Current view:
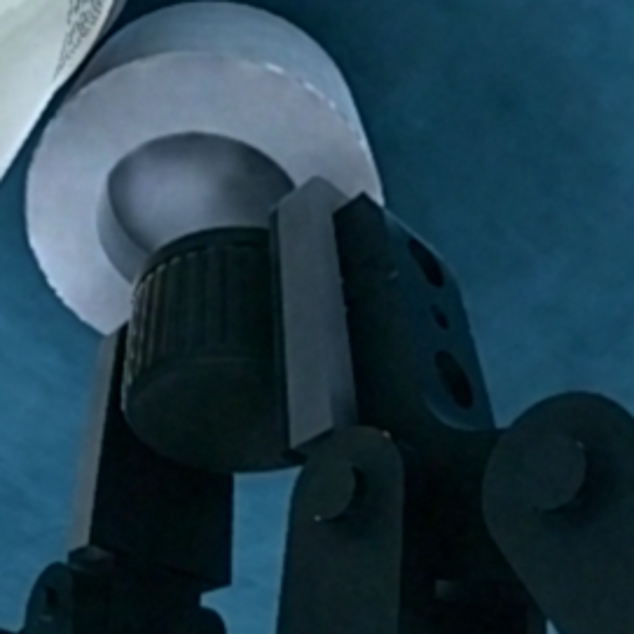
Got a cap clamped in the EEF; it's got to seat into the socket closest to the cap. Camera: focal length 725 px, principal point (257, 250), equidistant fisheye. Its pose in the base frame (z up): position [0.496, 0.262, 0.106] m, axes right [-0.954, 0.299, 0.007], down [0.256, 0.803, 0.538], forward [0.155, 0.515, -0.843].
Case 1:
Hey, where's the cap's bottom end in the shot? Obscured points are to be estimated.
(242, 303)

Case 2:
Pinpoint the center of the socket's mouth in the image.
(201, 228)

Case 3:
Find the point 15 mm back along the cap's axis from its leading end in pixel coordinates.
(242, 392)

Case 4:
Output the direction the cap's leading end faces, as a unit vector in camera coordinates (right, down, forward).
[-0.02, -0.70, 0.71]

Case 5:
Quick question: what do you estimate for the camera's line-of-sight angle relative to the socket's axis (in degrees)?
31°

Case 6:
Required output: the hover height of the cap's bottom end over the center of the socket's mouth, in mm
12.6 mm

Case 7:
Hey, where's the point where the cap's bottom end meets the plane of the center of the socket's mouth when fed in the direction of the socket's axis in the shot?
(243, 254)

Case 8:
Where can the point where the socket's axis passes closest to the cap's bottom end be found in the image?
(196, 275)

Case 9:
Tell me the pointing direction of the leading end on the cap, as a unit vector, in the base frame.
[-0.05, -0.21, -0.98]

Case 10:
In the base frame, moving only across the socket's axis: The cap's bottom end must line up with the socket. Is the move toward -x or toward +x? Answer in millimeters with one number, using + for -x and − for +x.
-4.5

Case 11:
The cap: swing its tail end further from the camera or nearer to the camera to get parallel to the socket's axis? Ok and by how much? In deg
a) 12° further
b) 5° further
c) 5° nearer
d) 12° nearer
d

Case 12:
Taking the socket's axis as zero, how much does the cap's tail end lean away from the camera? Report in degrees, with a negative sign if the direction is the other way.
12

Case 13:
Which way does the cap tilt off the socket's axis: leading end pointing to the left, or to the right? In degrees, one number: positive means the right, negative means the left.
-2

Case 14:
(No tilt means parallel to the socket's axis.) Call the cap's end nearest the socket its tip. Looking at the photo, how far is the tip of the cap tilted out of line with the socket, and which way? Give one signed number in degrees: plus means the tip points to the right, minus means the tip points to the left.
-2°

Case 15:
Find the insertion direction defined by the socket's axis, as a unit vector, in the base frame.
[0.00, 0.00, -1.00]

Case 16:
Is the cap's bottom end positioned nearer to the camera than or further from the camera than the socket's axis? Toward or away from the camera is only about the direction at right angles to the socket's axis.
further

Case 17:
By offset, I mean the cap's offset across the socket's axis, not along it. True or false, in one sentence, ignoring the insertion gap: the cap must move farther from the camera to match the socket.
False, it must not move farther from the camera.

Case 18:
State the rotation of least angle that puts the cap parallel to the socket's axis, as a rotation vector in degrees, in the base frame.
[12, -3, 0]

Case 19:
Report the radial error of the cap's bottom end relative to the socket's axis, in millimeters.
7.8 mm
